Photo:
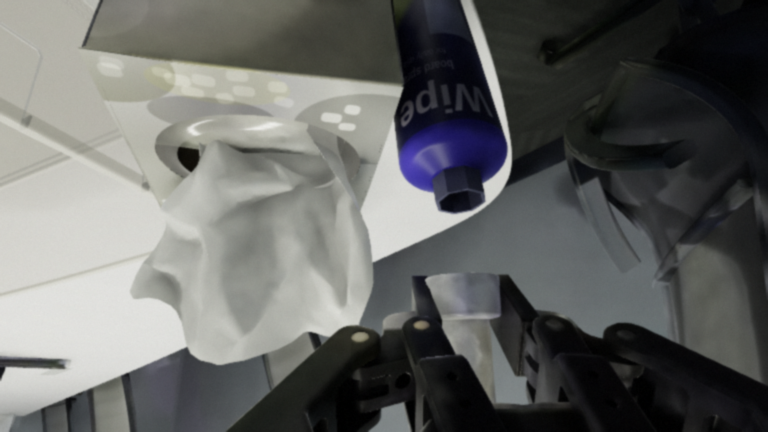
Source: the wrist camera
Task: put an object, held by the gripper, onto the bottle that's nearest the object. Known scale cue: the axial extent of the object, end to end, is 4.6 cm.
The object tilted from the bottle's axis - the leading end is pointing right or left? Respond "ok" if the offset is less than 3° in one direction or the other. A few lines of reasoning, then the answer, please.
Leading end at [461, 277]
20 mm back along its center line: [465, 330]
If it were straight, that would be at [470, 329]
The difference has a component of 5.3 px left
At about 2.7 px/mm, that's 5.3 / 2.7 = 2.0 mm
Its back end leans asin(2.0 / 20) = 6° that way, so its leading end points right
=> Right
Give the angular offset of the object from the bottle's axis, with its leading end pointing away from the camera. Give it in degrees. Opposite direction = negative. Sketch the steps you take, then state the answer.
If it were straight, the object would be seen about 72° from end-on
It's seen about 82° from end-on
Its back end leans 82 - 72 = 10° away from the camera, so its leading end points toward the camera
=> -10
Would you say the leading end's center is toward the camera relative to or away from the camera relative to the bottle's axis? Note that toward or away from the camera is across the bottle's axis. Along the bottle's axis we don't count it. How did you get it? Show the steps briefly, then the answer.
Leading end at [461, 277], bottle at [460, 202]
Gap along the axis ≈ 36.9 mm
Pushed straight on, it lands at [447, 196]
Its miss has a component of 7.6 px toward the camera
Scale that way ≈ 1.08 px/mm
Offset = 7.6 / 1.08 = 7.0 mm
=> Toward
